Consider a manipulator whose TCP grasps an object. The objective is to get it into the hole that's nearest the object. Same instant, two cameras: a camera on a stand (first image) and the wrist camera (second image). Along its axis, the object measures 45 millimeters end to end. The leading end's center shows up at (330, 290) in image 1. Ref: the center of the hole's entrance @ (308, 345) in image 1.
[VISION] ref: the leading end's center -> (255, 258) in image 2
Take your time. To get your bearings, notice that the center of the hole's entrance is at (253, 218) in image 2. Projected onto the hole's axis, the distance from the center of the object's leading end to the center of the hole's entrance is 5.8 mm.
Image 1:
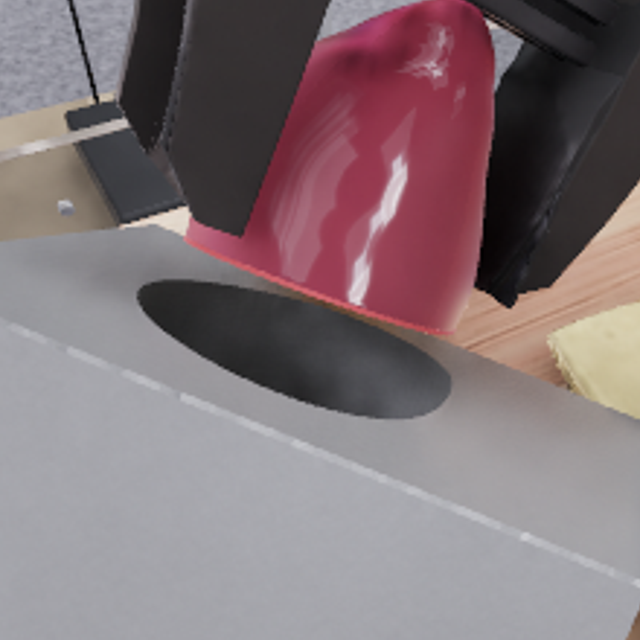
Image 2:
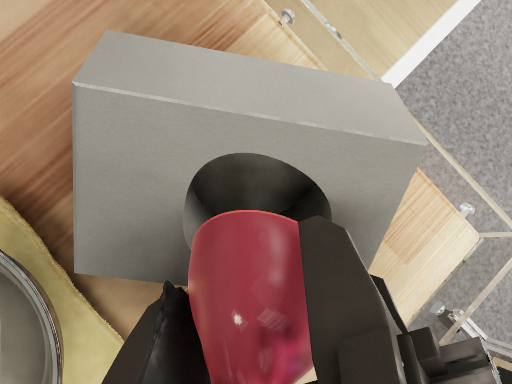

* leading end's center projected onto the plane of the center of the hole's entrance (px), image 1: (317, 326)
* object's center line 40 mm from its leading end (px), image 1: (425, 28)
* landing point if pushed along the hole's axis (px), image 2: (254, 245)
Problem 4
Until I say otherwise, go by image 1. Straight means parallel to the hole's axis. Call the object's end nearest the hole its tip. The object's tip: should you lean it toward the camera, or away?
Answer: away
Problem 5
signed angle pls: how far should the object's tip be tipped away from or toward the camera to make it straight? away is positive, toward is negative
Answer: +9°
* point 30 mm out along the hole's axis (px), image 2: (257, 297)
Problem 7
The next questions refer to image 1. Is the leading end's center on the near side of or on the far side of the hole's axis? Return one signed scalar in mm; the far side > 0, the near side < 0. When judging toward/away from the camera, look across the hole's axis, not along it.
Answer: 10.2
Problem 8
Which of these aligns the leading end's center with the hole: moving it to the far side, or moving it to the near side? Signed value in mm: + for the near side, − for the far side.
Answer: 10.2
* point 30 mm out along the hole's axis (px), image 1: (381, 135)
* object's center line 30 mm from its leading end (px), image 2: (258, 355)
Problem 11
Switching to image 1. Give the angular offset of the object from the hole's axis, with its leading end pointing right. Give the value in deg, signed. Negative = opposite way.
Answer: -1
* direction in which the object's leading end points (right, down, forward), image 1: [-0.34, 0.94, 0.02]
